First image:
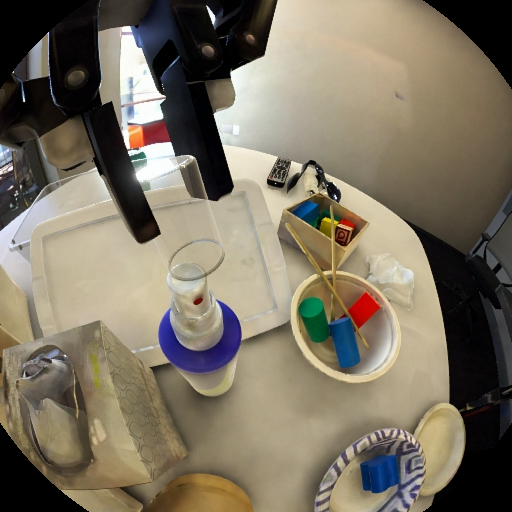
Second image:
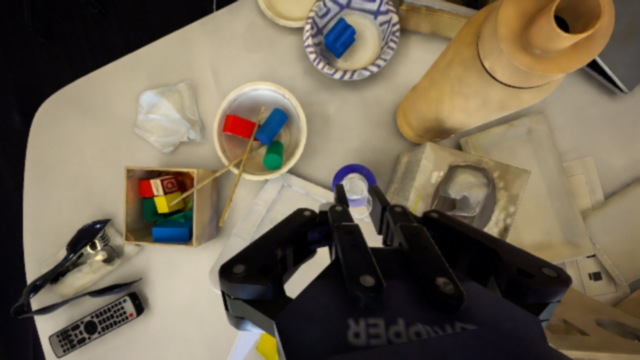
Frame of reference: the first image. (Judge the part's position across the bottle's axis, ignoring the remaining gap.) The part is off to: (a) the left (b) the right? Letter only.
b
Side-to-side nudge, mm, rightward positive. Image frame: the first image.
-5 mm
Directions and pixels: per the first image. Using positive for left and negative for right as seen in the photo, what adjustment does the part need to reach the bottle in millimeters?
+5 mm
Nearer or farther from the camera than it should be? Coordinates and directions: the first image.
farther
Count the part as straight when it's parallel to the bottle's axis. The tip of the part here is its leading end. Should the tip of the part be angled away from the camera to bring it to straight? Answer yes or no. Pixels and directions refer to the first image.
yes
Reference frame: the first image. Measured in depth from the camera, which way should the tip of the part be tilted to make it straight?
Away from the camera
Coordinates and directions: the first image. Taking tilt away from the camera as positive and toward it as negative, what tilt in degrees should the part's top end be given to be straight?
-8.5°
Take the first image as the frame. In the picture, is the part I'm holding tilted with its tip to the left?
No
